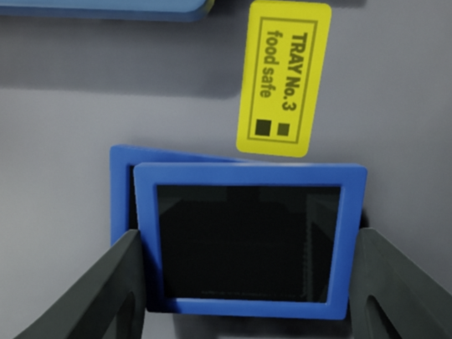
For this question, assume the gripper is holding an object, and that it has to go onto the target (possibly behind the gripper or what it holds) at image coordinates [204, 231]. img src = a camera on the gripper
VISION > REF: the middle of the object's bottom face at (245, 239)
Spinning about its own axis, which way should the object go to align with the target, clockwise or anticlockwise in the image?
It should go clockwise.
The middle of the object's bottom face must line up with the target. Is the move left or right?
Left
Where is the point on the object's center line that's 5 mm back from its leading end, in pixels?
(245, 246)
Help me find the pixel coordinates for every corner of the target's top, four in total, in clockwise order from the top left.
(107, 143), (319, 169), (289, 308), (108, 282)
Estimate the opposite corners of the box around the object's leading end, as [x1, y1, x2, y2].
[139, 162, 360, 308]
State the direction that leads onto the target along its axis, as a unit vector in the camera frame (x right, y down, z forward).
[0.09, -0.33, 0.94]
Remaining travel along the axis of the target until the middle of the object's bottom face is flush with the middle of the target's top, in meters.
0.0025 m
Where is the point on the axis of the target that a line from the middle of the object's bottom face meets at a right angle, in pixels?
(203, 234)
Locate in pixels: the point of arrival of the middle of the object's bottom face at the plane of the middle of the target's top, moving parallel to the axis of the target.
(245, 235)
